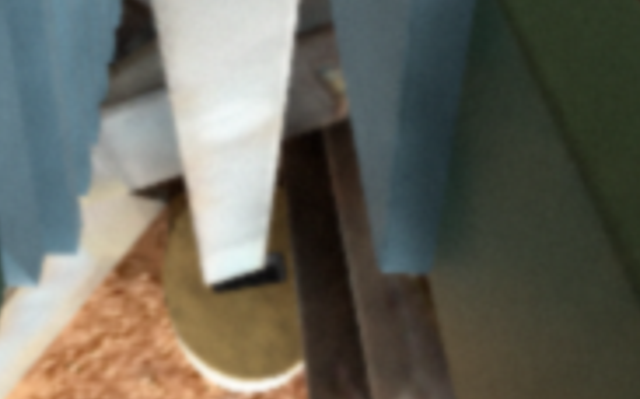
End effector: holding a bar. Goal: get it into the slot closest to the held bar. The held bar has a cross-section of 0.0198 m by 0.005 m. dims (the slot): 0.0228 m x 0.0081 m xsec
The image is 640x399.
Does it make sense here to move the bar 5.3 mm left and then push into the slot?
Not yet. That move goes the wrong way. Twist the bar 7° clockwise, as seen from its tail end. Shift the bar 5.3 mm right. Then slide it straight in.
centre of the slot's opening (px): (248, 272)
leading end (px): (232, 267)
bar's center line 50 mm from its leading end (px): (231, 232)
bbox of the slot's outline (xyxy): [212, 252, 285, 292]
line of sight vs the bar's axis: 9°
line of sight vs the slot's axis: 11°
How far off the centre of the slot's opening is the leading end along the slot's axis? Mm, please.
Unclear from nearly end-on: roughly 2 to 33 mm. A look from the side would help.
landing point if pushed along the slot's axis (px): (232, 273)
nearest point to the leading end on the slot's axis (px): (249, 266)
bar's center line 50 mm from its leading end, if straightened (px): (235, 227)
